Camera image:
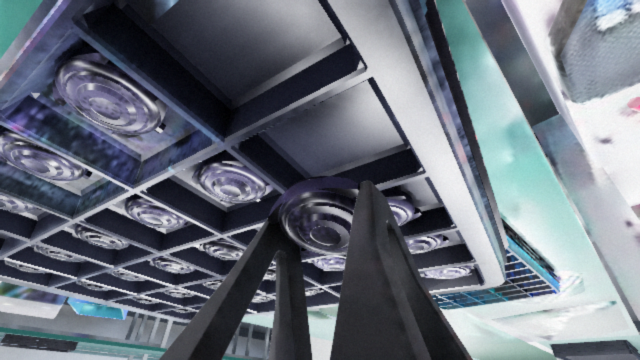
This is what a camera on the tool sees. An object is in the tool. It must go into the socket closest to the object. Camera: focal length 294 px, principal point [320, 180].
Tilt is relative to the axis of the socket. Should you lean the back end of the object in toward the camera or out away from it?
away

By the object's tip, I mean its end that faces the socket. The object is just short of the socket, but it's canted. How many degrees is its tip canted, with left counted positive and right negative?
-7°

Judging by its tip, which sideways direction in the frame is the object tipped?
Right
